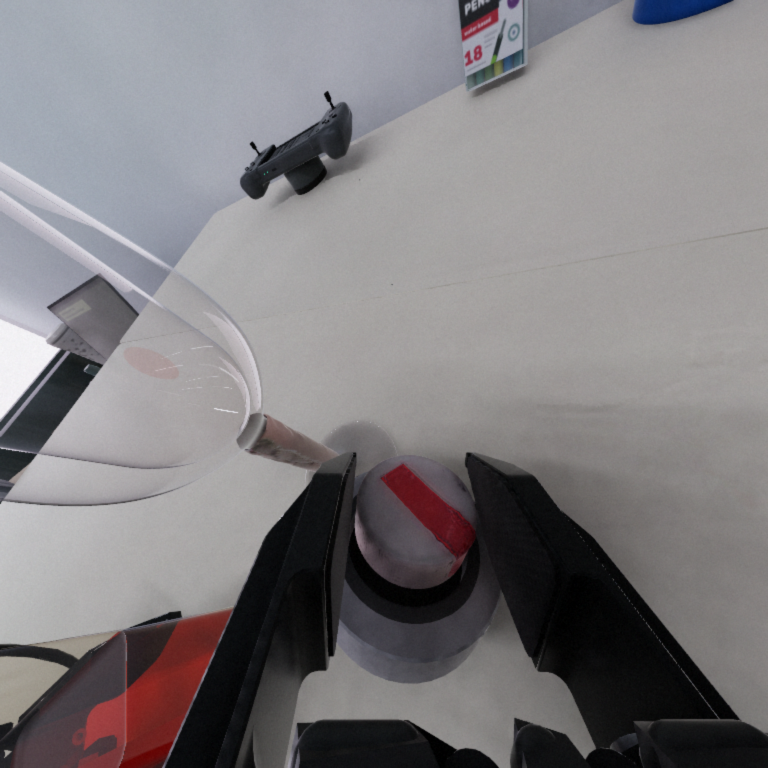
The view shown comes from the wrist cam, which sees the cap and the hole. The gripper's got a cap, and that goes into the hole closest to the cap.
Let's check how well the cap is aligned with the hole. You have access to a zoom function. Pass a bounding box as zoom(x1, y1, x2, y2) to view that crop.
zoom(250, 390, 500, 640)
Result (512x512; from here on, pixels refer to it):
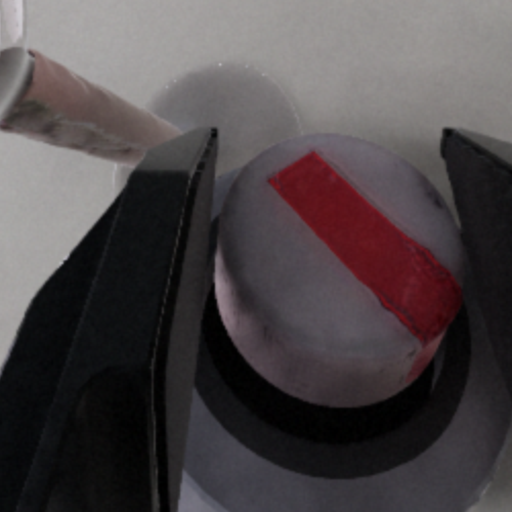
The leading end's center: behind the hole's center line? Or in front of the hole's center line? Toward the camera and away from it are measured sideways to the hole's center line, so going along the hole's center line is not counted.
behind
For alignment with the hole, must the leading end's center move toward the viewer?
yes
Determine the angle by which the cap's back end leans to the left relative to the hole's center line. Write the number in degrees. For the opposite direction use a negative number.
-2
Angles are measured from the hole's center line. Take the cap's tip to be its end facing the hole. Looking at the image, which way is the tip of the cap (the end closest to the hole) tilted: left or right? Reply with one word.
left
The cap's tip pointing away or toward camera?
away
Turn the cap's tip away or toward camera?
toward
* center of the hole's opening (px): (323, 298)
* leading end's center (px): (329, 273)
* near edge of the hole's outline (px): (295, 438)
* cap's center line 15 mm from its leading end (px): (342, 222)
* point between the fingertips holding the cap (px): (330, 140)
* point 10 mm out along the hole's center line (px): (329, 263)
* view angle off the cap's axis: 30°
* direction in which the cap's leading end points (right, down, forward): [-0.08, 0.82, 0.57]
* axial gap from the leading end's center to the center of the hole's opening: 4.6 mm
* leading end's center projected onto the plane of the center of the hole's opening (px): (326, 289)
